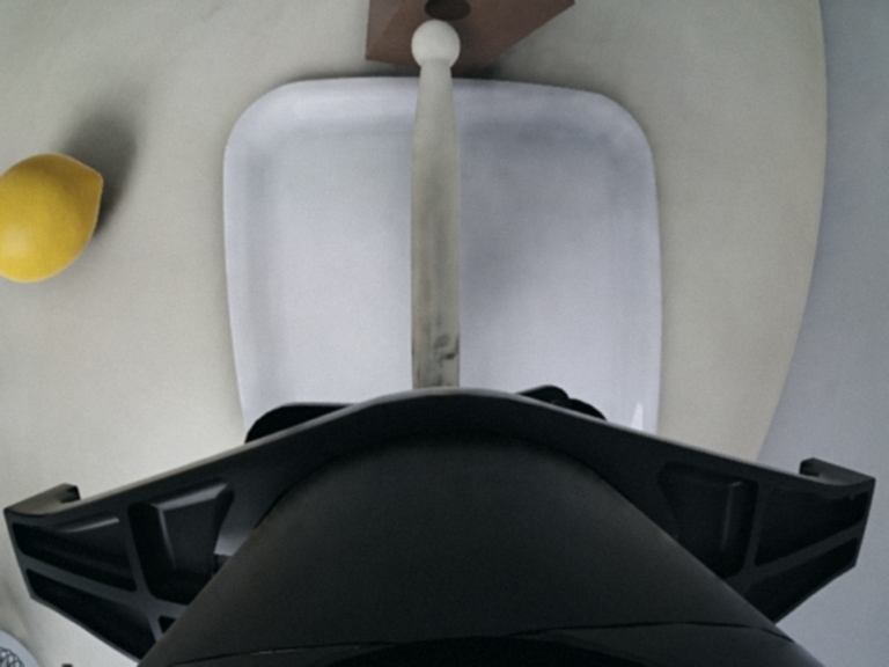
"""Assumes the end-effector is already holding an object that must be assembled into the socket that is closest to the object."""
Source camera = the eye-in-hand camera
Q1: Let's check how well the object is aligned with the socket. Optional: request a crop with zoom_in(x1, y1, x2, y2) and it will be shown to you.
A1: zoom_in(340, 0, 540, 200)
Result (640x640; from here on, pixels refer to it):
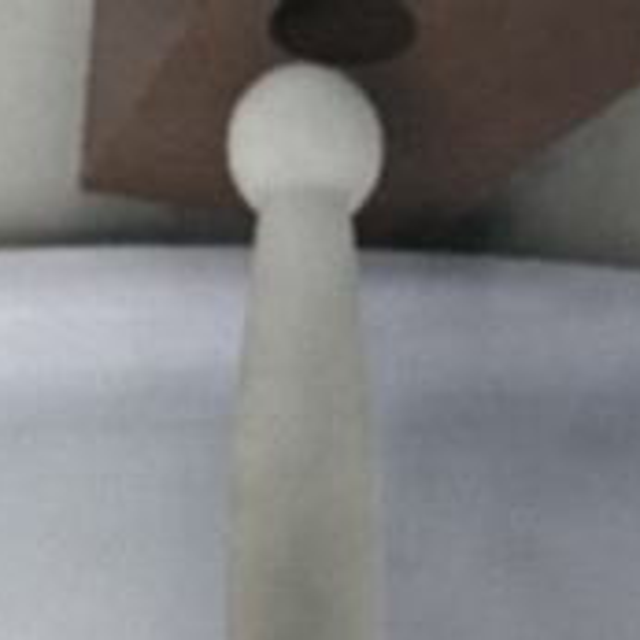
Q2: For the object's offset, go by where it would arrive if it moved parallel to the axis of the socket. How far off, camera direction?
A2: 4 mm too close to the camera.
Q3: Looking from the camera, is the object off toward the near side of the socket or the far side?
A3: Near side
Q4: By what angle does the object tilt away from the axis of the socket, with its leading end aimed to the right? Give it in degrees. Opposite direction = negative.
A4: -1
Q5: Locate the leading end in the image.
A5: (305, 72)
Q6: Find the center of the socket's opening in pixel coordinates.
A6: (342, 28)
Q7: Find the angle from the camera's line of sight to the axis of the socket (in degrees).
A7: 54
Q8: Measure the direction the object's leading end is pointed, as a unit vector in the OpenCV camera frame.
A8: [0.00, -0.99, -0.12]
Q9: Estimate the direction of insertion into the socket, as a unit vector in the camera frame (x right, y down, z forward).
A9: [0.01, -0.99, -0.12]
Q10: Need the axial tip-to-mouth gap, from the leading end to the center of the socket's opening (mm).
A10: 9
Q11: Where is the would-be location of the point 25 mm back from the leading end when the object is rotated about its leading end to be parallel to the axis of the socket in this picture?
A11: (302, 278)
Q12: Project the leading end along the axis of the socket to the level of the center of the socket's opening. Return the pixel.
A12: (306, 7)
